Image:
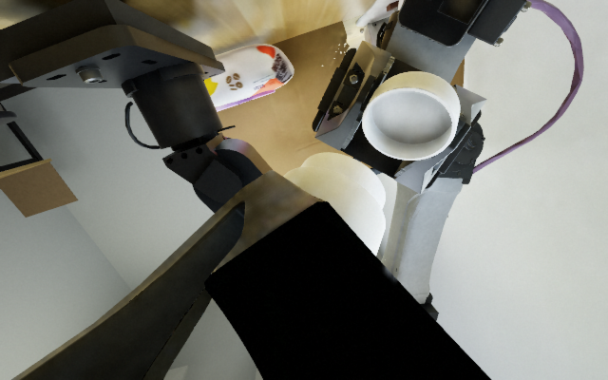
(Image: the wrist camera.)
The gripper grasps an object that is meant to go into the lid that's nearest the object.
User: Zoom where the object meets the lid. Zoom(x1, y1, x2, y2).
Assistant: zoom(180, 0, 470, 290)
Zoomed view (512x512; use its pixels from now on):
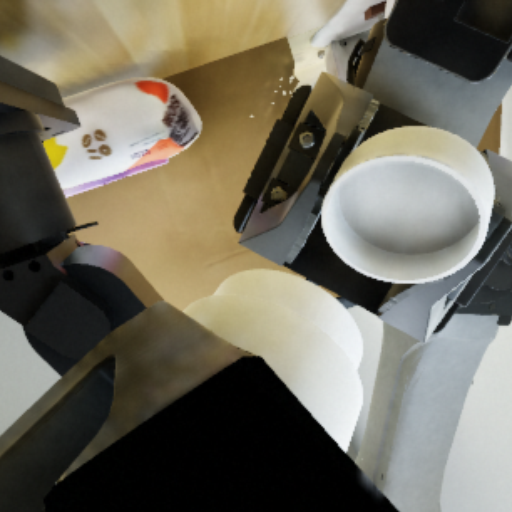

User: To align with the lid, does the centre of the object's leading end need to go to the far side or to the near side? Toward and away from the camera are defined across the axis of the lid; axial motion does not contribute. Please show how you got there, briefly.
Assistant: Leading end at [282, 332], lid at [396, 227]
Gap along the axis ≈ 35.4 mm
Pushed straight in, it lands at [341, 214]
Its miss has a component of 5.5 px to the far side
Scale that way ≈ 3.76 px/mm
Offset = 5.5 / 3.76 = 1.5 mm
Answer: Near side

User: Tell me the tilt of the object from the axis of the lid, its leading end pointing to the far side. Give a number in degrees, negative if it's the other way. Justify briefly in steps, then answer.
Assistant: Leading end at [282, 332]
10 mm back along its center line: [261, 373]
If it were straight, that would be at [261, 375]
The difference has a component of 2.2 px to the near side
At about 2.72 px/mm, that's 2.2 / 2.72 = 0.8 mm
Its tail end leans asin(0.8 / 10) = 5° that way, so its leading end points to the far side
Answer: 5

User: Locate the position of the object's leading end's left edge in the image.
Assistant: [213, 301]

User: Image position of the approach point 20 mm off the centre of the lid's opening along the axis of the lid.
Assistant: [371, 292]

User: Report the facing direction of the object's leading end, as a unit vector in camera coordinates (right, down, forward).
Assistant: [0.45, -0.70, 0.55]
